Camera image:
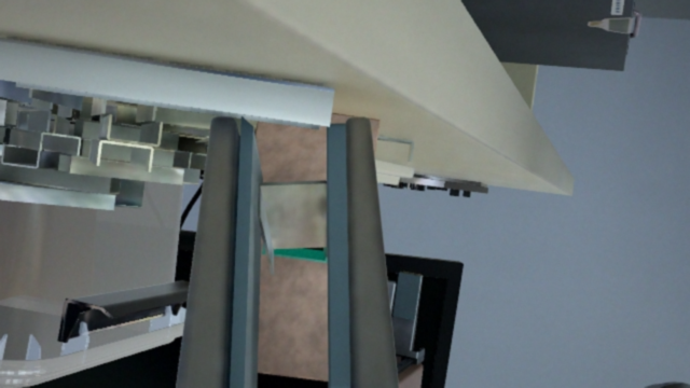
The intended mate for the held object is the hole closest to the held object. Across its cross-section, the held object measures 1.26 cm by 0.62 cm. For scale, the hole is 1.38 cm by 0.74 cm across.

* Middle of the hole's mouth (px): [298, 240]
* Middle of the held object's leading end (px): [300, 259]
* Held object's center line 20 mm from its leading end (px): [296, 227]
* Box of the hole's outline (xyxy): [266, 220, 330, 260]
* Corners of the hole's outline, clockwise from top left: [270, 220], [330, 229], [325, 260], [266, 252]
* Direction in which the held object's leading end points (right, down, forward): [-0.02, 0.38, 0.93]
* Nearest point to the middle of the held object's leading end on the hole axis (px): [297, 245]
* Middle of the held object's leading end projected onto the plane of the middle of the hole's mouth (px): [300, 253]
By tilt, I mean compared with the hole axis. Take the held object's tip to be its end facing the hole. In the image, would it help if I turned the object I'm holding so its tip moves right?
No
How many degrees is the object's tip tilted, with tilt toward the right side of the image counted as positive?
2°
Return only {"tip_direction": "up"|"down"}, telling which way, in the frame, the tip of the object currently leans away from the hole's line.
{"tip_direction": "down"}
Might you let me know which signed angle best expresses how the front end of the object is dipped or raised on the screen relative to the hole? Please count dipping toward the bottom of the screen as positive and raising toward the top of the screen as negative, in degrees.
+24°
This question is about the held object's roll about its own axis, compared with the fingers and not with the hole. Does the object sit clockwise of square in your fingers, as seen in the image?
No
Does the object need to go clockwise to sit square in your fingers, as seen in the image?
Yes
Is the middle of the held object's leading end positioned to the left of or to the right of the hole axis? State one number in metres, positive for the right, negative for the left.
+0.0006
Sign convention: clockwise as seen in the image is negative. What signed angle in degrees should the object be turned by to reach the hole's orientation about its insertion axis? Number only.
-10
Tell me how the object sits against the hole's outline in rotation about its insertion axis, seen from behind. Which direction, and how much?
Counterclockwise, 10 degrees
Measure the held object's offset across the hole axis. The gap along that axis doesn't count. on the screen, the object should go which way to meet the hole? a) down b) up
b
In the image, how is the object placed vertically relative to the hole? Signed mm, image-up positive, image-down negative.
-2.8 mm
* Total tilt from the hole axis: 24°
